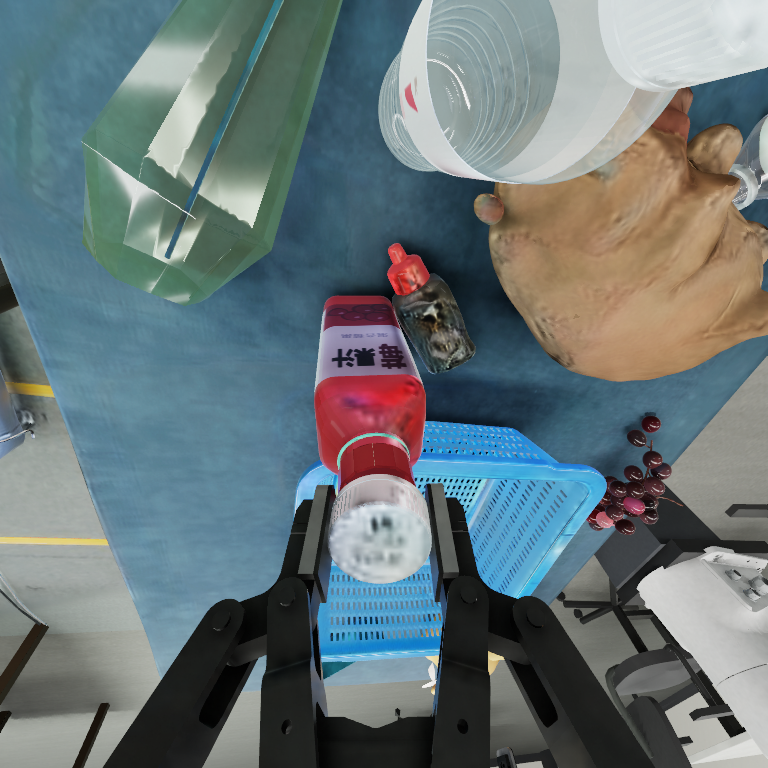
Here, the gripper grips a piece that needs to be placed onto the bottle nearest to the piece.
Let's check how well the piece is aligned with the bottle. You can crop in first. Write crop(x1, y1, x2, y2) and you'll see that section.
crop(300, 420, 470, 590)
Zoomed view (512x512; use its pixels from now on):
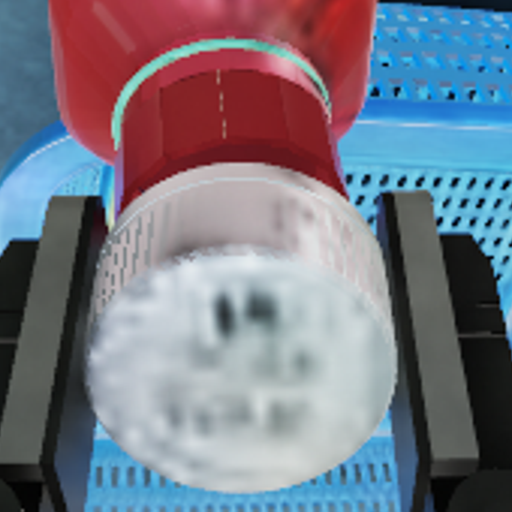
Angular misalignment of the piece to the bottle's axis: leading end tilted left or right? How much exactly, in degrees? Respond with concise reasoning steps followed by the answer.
Leading end at (241, 286)
10 mm back along its center line: (240, 339)
If it were straight, that would be at (248, 352)
The difference has a component of 6.7 px left
At about 7.73 px/mm, that's 6.7 / 7.73 = 0.9 mm
Its tail end leans asin(0.9 / 10) = 5° that way, so its leading end points right
Answer: Right, 5 degrees
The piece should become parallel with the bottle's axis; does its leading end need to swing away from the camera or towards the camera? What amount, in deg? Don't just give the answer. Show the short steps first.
If it were straight, the piece would be seen about 54° from end-on
It's seen about 41° from end-on
Its tail end leans 54 - 41 = 13° towards the camera, so its leading end points away from the camera
Answer: Towards, 13 degrees
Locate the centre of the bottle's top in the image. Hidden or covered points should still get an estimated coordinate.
(233, 219)
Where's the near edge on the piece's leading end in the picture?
(230, 162)
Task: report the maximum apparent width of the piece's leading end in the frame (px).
289 px
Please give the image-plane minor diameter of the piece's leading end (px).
235 px
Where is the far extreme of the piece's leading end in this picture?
(250, 398)
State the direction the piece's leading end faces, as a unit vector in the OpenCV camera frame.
[0.00, -0.34, 0.94]
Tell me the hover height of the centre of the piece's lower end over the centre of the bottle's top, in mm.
9.5 mm
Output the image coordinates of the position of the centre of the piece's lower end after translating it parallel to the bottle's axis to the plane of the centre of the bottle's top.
(234, 229)
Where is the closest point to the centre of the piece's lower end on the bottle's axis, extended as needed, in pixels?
(239, 275)
